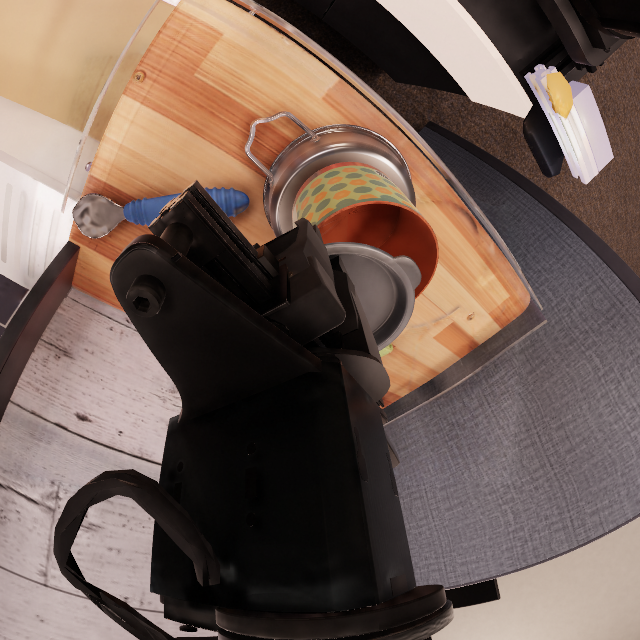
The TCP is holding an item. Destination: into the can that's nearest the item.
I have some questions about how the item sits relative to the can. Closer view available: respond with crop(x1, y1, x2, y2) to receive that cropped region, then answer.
crop(120, 150, 450, 480)
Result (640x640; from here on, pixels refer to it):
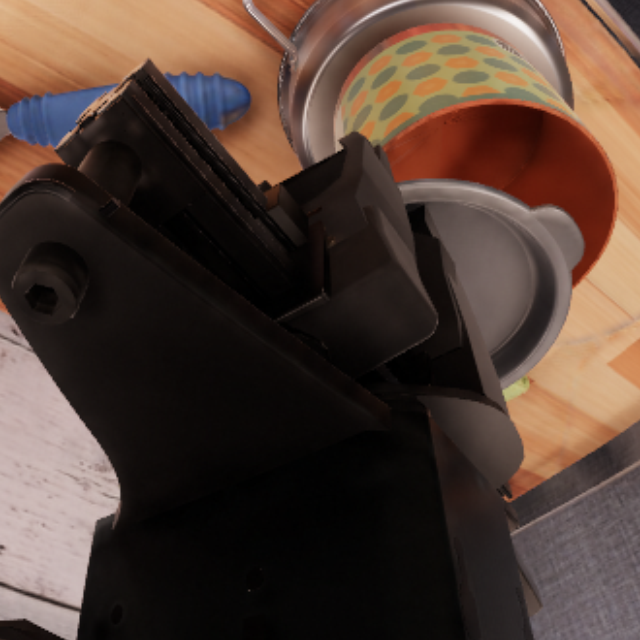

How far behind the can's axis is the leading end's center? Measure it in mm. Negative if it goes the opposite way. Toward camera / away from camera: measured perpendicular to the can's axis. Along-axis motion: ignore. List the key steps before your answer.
Leading end at (418, 299), can at (486, 229)
Gap along the axis ≈ 10.0 mm
Pushed straight in, it lands at (412, 270)
Its miss has a component of 19.8 px away from the viewer
Scale that way ≈ 3.46 px/mm
Offset = 19.8 / 3.46 = 5.7 mm
Answer: +5.7

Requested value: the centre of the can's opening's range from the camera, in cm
13.7 cm

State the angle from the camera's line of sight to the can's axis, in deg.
38°

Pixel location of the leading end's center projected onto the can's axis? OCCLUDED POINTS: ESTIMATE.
(497, 256)

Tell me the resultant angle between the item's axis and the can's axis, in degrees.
1°
